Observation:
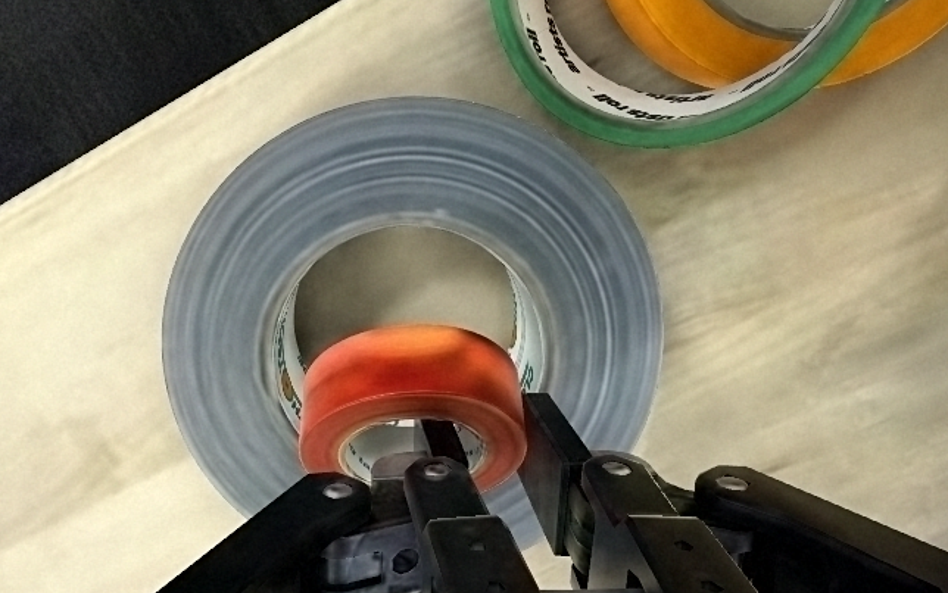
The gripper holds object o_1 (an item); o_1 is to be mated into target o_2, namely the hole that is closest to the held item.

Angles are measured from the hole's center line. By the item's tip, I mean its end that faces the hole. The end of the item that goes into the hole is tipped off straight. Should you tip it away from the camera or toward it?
away

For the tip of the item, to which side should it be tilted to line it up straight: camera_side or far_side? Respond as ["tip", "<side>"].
["tip", "far_side"]

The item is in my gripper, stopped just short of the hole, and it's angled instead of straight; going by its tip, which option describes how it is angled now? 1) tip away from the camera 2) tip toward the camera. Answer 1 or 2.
2

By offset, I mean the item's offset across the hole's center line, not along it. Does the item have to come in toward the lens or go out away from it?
in

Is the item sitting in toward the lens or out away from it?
out
